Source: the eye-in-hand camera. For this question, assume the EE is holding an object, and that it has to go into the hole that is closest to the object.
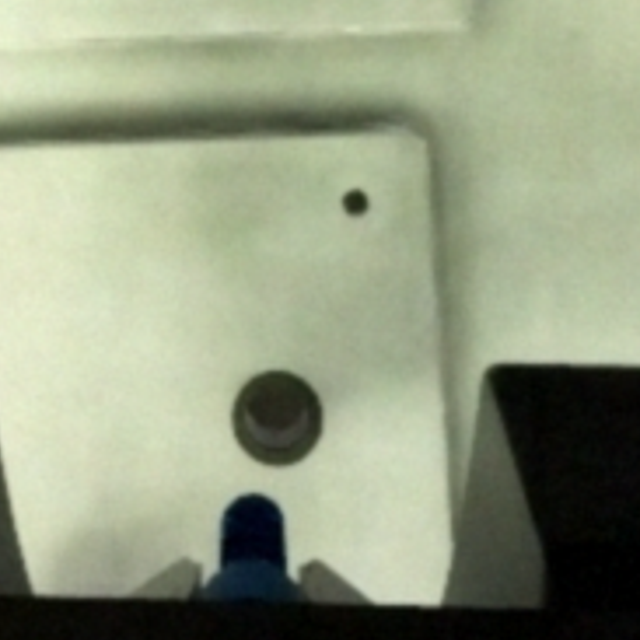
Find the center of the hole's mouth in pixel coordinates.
(277, 418)
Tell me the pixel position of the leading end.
(253, 523)
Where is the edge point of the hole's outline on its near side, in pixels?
(275, 385)
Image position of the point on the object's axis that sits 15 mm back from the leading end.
(251, 588)
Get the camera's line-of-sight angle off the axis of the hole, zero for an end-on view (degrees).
15°
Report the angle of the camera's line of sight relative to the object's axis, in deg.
27°
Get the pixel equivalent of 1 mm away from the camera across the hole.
7.5
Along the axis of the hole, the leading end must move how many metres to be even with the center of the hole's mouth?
0.0139 m
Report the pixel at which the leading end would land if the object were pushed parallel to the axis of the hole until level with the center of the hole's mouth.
(252, 486)
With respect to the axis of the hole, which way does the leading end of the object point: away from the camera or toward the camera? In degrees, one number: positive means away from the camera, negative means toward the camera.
-8
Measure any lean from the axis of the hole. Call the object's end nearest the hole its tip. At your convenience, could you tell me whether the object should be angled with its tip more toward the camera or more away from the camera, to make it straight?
Away
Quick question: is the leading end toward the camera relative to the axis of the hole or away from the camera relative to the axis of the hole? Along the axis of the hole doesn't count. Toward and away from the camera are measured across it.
away
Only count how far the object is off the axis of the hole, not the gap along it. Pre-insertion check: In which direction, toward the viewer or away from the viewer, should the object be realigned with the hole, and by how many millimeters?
Toward the viewer, 8.9 mm
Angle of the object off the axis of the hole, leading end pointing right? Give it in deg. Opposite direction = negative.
2
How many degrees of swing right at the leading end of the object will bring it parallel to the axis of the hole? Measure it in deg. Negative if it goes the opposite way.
-2
